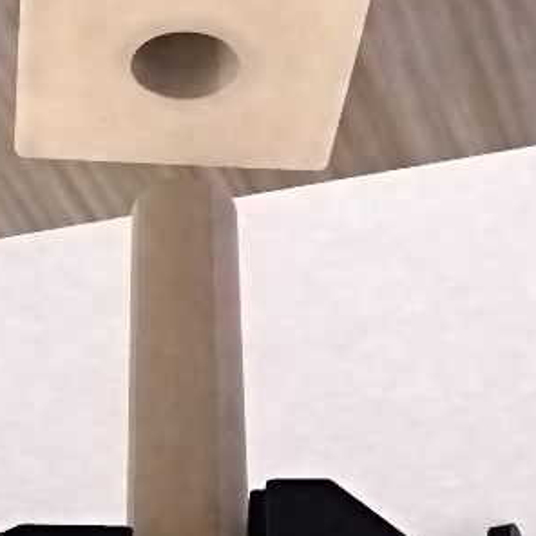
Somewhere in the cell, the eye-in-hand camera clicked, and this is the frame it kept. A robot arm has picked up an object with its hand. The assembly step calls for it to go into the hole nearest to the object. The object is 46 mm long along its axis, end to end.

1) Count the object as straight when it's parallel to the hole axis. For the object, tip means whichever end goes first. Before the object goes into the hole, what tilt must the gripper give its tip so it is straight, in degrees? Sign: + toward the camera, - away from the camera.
+9°
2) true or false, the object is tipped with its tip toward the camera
false
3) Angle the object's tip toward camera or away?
toward
